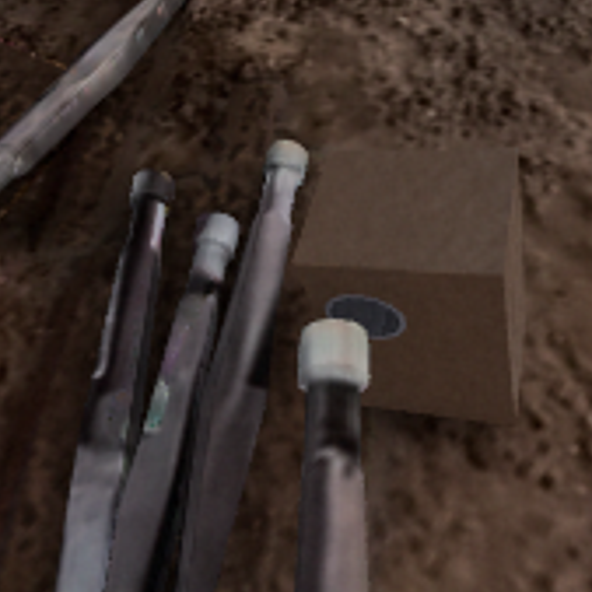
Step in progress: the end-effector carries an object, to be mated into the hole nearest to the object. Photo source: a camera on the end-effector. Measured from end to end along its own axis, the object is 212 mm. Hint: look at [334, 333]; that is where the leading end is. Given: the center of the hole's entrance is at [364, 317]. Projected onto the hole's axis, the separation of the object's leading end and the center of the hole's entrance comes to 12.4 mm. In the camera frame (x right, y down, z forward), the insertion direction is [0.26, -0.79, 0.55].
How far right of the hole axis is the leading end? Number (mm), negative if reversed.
-8
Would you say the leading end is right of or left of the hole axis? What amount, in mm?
left, 8 mm
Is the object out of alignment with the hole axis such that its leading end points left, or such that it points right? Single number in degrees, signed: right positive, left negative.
-12
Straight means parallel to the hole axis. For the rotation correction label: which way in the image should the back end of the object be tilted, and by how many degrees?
Left, 12°
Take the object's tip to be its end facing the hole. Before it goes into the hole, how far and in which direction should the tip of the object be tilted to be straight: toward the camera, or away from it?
7° toward the camera
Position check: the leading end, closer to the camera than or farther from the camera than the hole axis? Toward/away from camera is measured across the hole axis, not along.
closer
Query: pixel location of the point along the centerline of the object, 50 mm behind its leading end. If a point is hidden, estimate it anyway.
[331, 501]
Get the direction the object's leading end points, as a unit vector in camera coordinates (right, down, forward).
[0.04, -0.76, 0.65]
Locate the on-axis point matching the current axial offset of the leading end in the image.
[356, 352]
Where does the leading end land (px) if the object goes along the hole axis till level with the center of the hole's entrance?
[343, 299]
